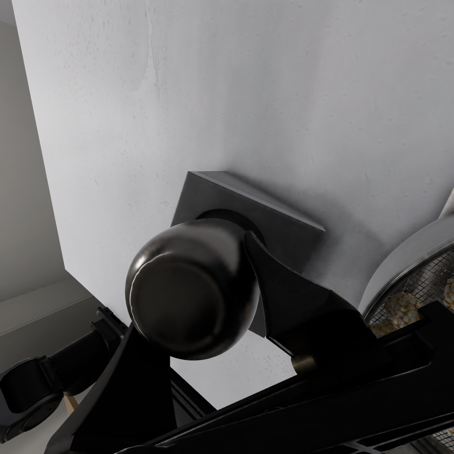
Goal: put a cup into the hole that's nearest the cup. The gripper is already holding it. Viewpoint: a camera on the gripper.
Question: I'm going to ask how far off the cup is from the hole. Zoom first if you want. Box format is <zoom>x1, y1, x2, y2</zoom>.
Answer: <zoom>120, 150, 330, 360</zoom>
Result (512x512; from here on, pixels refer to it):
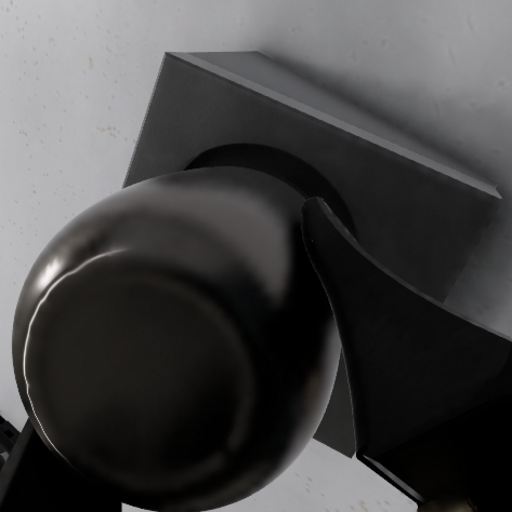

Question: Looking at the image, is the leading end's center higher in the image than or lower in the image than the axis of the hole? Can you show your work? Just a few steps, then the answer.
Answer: Leading end at (234, 268), hole at (248, 251)
Gap along the axis ≈ 6.1 mm
Pushed straight in, it lands at (239, 261)
Its miss has a component of 11.4 px toward the bottom of the picture
Scale that way ≈ 2.76 px/mm
Offset = 11.4 / 2.76 = 4.1 mm
So: Lower

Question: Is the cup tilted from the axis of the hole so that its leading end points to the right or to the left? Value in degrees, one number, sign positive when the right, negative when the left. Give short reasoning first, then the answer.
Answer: Leading end at (234, 268)
50 mm back along its center line: (182, 333)
If it were straight, that would be at (170, 348)
The difference has a component of 12.9 px to the right
At about 3.95 px/mm, that's 12.9 / 3.95 = 3.3 mm
Its tail end leans asin(3.3 / 50) = 4° that way, so its leading end points to the left
So: -4

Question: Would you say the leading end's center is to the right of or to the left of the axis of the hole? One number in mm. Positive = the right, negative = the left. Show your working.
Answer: Leading end at (234, 268), hole at (248, 251)
Gap along the axis ≈ 6.1 mm
Pushed straight in, it lands at (239, 261)
Its miss has a component of 9.3 px to the left
Scale that way ≈ 2.84 px/mm
Offset = 9.3 / 2.84 = 3.3 mm
So: -3.3

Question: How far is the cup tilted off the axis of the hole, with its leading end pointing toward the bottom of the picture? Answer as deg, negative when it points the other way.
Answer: 5

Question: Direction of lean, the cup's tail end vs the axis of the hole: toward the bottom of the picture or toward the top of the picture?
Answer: Up

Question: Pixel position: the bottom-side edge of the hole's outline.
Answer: (249, 348)

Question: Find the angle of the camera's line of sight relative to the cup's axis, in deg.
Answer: 23°

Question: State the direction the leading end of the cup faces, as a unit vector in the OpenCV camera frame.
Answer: [0.19, -0.15, 0.97]

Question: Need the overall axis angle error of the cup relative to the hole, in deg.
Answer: 6°
